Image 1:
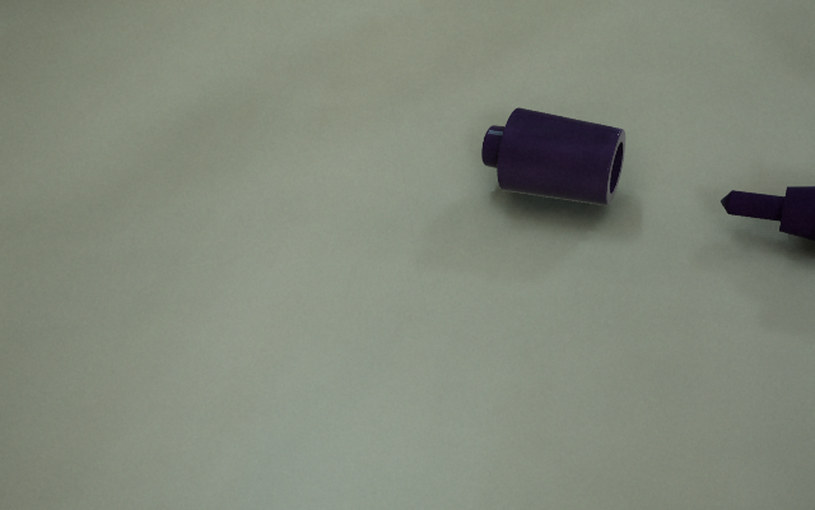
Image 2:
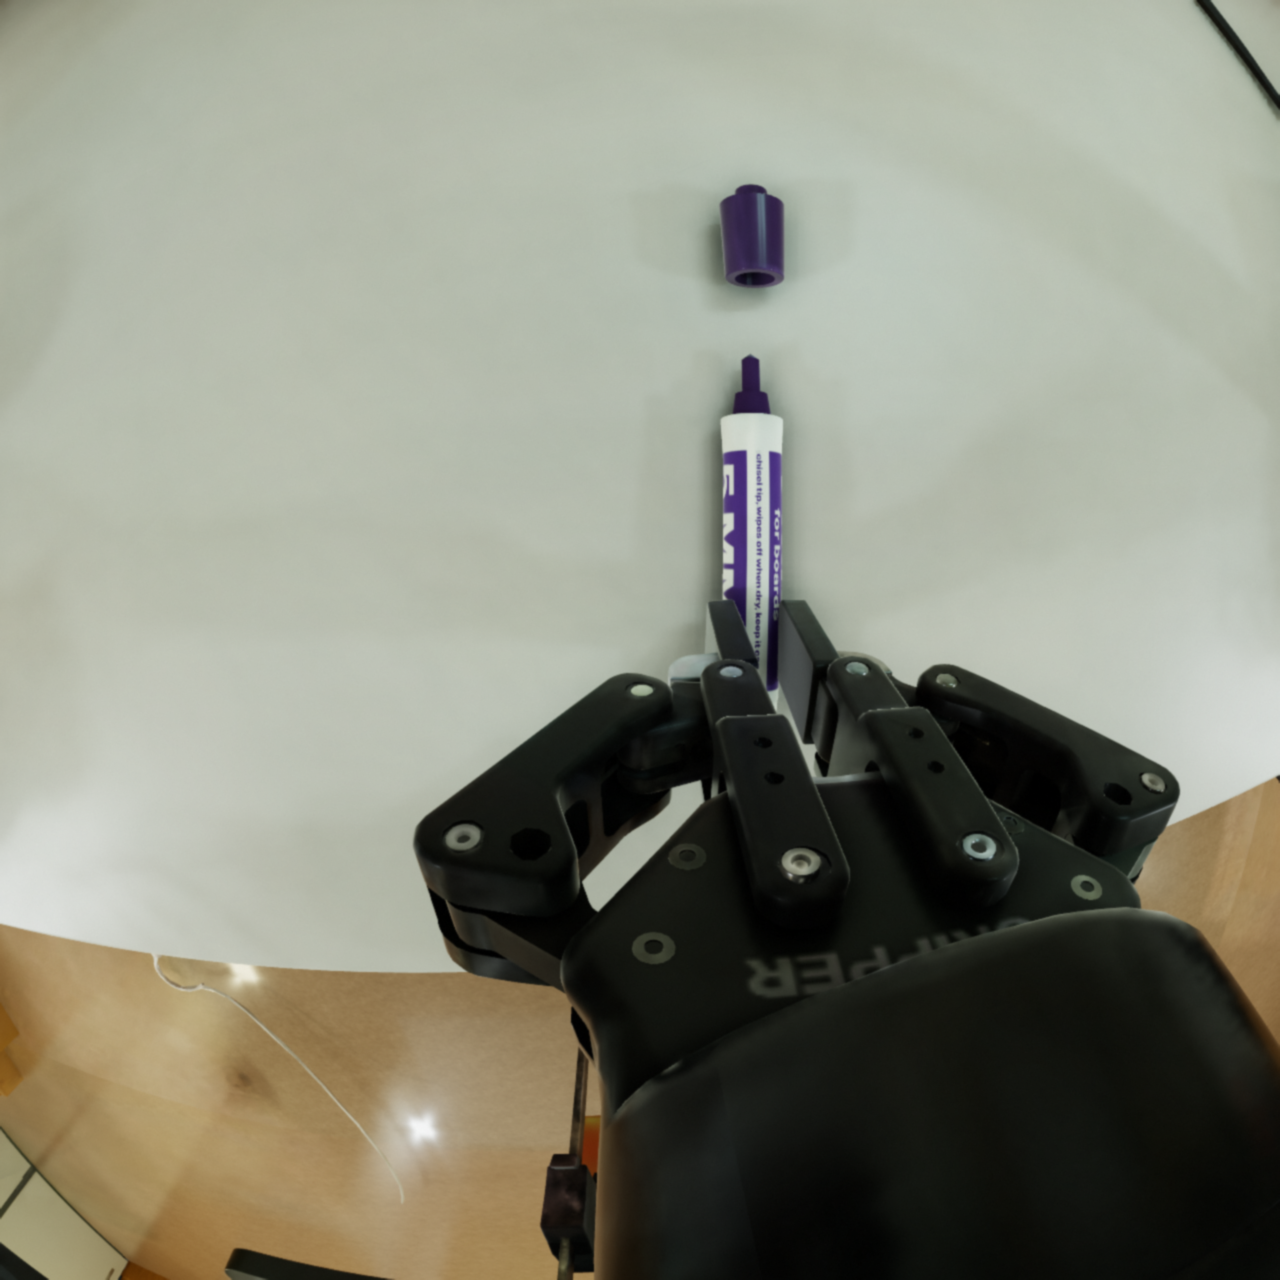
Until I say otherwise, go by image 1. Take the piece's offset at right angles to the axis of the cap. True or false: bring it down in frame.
False
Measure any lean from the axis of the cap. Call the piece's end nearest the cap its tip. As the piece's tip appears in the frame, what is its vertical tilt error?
Tip tilted down
